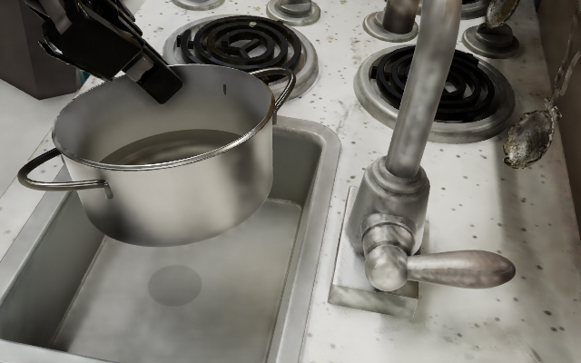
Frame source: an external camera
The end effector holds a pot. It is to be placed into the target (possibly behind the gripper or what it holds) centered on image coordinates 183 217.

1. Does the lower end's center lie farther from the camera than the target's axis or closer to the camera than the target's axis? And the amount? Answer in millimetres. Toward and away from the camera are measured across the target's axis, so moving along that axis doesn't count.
Closer, 0.6 mm
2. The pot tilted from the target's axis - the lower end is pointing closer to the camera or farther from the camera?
Closer
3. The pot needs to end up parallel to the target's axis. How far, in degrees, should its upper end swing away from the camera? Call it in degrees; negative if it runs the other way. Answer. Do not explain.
-10.0
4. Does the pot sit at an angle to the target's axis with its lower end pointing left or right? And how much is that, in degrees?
Right, 7.4°
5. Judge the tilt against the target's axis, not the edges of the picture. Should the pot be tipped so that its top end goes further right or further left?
right
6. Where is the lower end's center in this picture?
(181, 196)
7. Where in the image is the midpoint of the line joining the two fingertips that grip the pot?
(171, 91)
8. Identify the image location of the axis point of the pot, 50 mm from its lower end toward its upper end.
(167, 126)
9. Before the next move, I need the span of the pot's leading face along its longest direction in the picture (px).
167 px
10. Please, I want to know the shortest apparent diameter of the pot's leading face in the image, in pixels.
90 px
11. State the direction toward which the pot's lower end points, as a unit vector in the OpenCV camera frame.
[0.08, 0.84, 0.54]
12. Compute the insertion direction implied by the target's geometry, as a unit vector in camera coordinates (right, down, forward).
[-0.08, 0.74, 0.66]
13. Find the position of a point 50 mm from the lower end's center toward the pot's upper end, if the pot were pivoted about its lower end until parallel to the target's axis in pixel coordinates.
(179, 134)
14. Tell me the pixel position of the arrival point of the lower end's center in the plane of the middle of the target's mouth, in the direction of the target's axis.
(182, 218)
